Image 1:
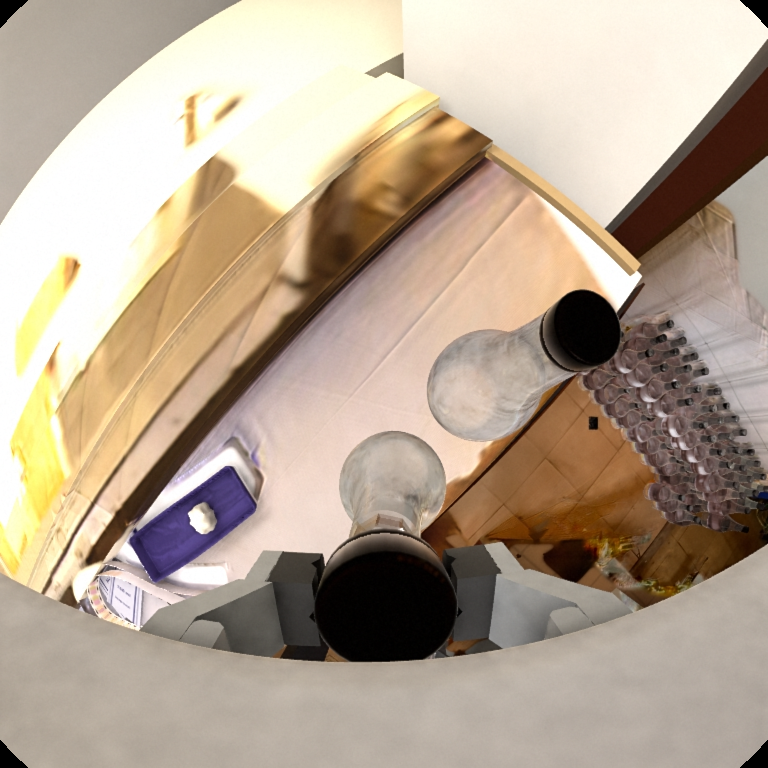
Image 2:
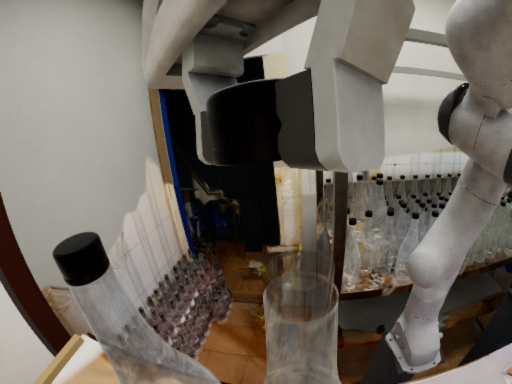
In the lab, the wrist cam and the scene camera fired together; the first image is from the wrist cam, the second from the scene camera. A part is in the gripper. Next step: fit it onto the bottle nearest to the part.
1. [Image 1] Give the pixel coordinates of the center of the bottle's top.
(382, 555)
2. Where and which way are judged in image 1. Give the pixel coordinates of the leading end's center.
(384, 583)
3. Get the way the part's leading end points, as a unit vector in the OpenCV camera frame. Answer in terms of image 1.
[-0.02, 0.11, 0.99]
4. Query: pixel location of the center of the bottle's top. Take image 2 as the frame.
(300, 267)
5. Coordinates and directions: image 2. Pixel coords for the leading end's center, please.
(270, 155)
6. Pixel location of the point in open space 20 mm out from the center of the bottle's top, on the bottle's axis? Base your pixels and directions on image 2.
(298, 213)
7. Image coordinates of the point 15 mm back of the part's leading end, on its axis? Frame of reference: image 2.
(262, 100)
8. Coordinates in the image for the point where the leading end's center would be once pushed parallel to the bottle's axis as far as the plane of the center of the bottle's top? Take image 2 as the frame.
(280, 272)
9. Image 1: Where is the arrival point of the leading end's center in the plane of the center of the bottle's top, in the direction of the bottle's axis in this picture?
(390, 538)
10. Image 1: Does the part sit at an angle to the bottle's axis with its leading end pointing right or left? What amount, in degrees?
left, 5°
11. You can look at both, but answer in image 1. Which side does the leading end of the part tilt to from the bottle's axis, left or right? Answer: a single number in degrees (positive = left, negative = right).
5
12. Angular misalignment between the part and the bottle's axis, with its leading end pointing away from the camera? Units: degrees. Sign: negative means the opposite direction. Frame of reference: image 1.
0
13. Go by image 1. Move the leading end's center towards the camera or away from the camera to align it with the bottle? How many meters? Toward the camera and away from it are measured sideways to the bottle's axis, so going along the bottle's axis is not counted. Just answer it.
away, 0.007 m
